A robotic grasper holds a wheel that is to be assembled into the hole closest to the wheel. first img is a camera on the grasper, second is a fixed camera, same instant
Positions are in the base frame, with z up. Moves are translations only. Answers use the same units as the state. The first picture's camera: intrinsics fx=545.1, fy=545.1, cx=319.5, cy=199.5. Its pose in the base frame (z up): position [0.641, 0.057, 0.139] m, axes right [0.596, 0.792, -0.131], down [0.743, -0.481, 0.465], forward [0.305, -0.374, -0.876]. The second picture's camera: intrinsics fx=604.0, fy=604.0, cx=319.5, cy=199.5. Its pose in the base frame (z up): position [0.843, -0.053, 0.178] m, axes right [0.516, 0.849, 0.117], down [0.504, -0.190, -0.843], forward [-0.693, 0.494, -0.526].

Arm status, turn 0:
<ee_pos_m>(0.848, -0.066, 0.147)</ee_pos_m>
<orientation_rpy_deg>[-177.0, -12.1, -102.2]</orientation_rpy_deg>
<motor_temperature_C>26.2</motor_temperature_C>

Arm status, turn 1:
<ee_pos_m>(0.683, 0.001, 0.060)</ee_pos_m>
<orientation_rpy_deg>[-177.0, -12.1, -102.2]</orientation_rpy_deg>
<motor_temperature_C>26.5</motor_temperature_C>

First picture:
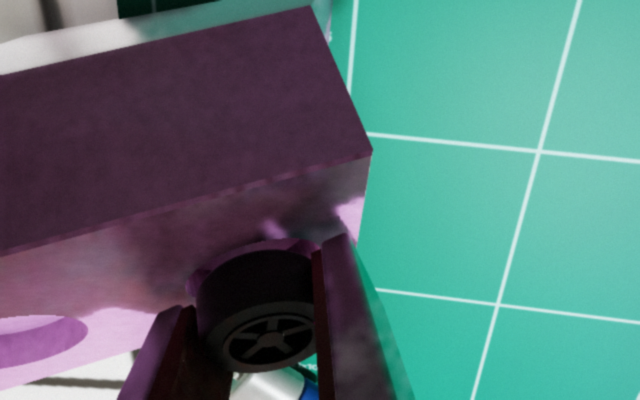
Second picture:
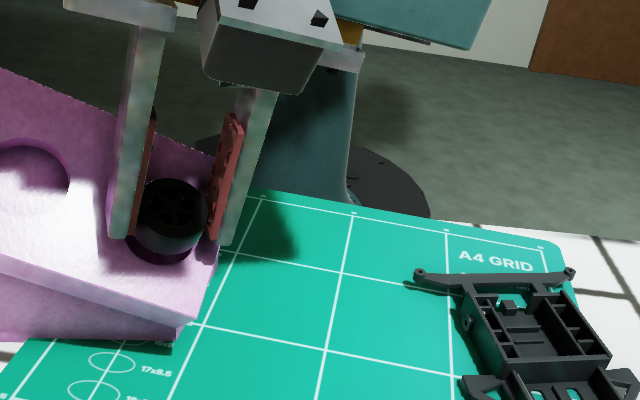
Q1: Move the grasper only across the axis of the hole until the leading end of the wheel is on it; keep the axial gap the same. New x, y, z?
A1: (0.683, 0.001, 0.060)
